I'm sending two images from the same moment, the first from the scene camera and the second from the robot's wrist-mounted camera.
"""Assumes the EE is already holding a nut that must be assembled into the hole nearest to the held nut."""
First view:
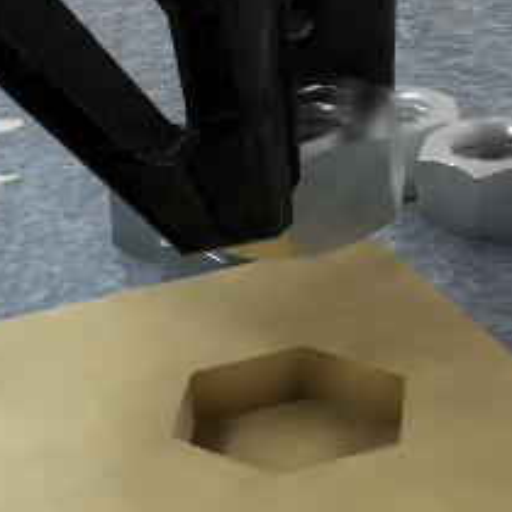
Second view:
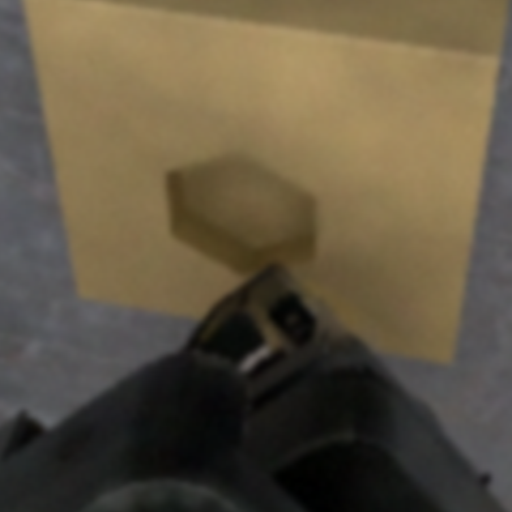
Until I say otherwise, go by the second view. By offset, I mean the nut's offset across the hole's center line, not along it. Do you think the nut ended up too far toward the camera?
No

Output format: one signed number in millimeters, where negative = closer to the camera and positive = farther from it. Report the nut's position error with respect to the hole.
5

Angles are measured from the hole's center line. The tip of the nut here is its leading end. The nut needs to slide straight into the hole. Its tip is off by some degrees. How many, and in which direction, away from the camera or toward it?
8 degrees, away from the camera.

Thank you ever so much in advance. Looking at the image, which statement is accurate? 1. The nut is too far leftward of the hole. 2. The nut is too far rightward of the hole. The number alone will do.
2

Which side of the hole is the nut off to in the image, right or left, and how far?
Right, 17 mm
